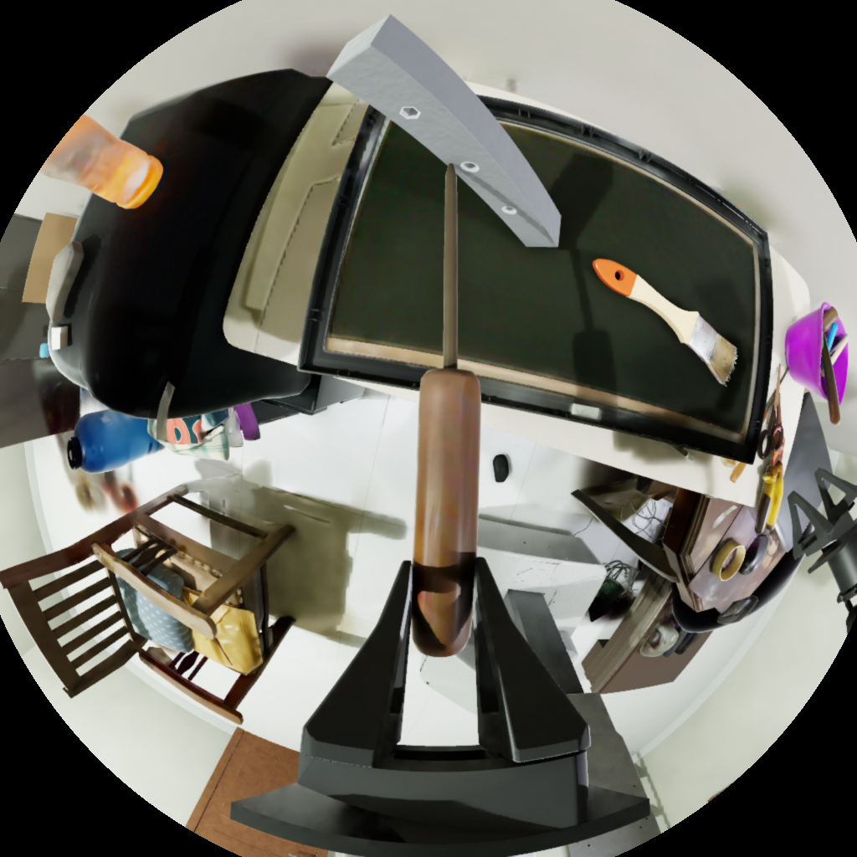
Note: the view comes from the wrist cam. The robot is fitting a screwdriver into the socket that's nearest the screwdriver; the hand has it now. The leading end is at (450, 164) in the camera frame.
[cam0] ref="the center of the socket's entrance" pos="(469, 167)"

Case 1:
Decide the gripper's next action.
Tilt the screwdriver's back end 9 degrees left and 10 degrees away from the camera, pivoting on its leading end. Move the screwdriver 9.3 mm right and 1.1 mm away from the camera. Then slide it straight in.

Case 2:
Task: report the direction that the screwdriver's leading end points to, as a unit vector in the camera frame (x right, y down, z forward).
[0.03, -1.00, -0.01]

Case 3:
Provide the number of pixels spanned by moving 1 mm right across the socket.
2.0

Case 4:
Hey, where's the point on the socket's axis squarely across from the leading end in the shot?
(469, 169)

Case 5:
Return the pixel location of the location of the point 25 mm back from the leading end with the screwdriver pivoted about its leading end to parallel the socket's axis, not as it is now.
(442, 203)

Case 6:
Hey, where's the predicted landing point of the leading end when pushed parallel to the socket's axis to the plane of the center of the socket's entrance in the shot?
(451, 162)
